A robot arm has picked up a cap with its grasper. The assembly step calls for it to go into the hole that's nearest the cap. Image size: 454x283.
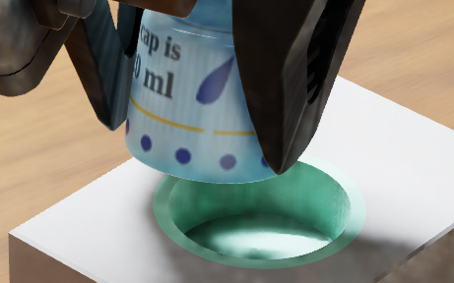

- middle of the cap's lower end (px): (207, 154)
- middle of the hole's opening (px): (259, 205)
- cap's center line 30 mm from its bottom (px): (225, 12)
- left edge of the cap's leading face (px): (123, 144)
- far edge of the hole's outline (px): (260, 154)
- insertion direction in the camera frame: [-0.04, 0.81, 0.58]
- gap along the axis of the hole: 11.2 mm
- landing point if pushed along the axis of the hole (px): (206, 199)
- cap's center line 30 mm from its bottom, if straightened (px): (211, 25)
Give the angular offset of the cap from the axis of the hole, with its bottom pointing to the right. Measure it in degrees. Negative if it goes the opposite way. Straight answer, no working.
-5
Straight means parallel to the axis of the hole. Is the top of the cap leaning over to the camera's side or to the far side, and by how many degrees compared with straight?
To the far side, 13 degrees.
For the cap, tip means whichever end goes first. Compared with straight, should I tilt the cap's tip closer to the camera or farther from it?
Farther from the camera.
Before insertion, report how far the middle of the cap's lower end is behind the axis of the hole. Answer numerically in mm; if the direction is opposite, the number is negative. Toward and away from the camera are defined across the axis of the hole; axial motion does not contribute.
1.3
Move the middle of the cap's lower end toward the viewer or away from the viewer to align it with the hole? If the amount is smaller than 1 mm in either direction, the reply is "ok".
toward
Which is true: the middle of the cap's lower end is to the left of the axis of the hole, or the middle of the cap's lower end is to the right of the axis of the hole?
left
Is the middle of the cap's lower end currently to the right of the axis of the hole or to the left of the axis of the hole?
left
